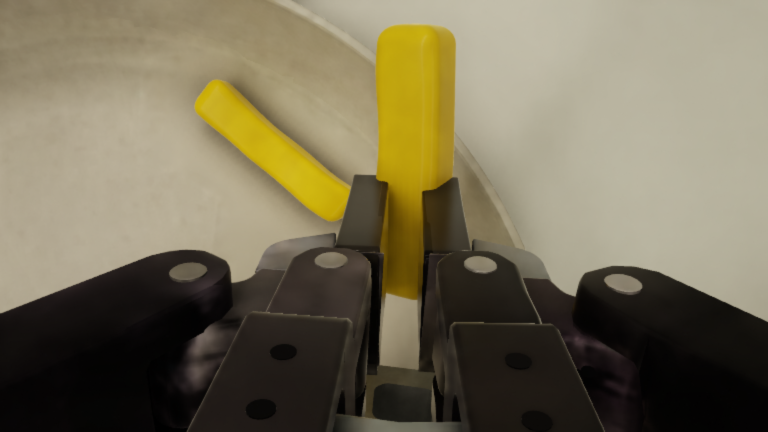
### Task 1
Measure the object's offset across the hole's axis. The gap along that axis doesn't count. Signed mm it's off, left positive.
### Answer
4 mm
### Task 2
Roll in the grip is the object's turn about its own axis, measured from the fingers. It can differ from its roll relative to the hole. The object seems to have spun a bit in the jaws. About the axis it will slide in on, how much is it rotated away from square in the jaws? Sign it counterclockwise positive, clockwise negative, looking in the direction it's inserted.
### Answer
-25°
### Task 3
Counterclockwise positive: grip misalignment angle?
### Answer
-25°
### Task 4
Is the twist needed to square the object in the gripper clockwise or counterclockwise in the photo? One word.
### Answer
counterclockwise
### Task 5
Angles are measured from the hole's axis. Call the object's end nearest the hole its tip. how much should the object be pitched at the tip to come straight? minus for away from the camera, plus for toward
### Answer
-6°
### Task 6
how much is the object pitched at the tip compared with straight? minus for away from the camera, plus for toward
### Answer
+6°
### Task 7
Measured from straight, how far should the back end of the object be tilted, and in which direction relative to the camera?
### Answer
6°, toward the camera
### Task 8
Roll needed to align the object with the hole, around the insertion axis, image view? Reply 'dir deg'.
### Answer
ccw 26
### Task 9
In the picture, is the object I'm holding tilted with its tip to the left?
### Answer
No
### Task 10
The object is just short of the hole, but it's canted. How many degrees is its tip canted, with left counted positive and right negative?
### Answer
-7°
